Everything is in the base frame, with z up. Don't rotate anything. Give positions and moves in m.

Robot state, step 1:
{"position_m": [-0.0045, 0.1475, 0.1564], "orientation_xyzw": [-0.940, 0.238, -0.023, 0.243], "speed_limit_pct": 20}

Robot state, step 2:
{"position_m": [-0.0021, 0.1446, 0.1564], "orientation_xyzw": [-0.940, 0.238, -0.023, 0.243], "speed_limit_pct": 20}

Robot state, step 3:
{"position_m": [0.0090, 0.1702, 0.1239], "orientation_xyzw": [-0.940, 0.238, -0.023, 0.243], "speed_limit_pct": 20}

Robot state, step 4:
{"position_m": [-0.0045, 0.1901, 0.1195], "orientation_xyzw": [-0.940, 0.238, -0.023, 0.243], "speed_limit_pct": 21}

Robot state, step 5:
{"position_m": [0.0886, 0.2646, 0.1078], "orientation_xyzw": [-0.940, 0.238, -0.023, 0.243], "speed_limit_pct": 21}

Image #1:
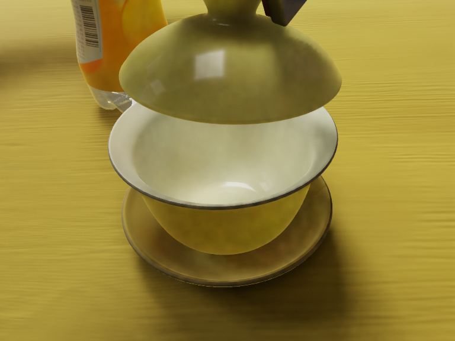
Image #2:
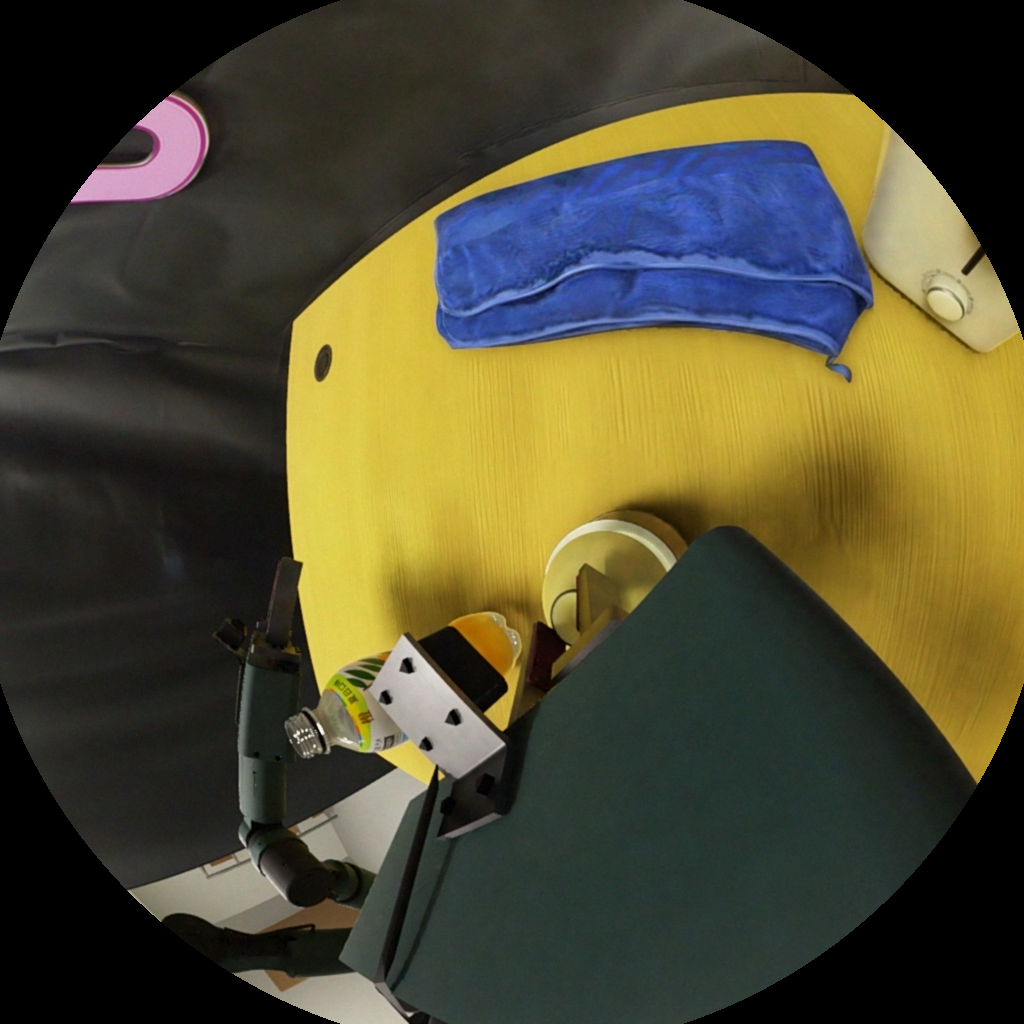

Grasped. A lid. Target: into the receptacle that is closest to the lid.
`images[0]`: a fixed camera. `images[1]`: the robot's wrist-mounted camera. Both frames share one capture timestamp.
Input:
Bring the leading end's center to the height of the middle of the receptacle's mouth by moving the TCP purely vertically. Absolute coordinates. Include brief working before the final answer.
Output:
Now at [0.0886, 0.2646, 0.1078]
Move by [0.0000, 0.0000, -0.0272]
x: 0.0886 + 0.0000 = 0.0886
y: 0.2646 + 0.0000 = 0.2646
z: 0.1078 - 0.0272 = 0.0806
So: [0.0886, 0.2646, 0.0806]
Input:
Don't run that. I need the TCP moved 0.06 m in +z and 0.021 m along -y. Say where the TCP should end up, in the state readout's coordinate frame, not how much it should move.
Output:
[0.0886, 0.2436, 0.1678]
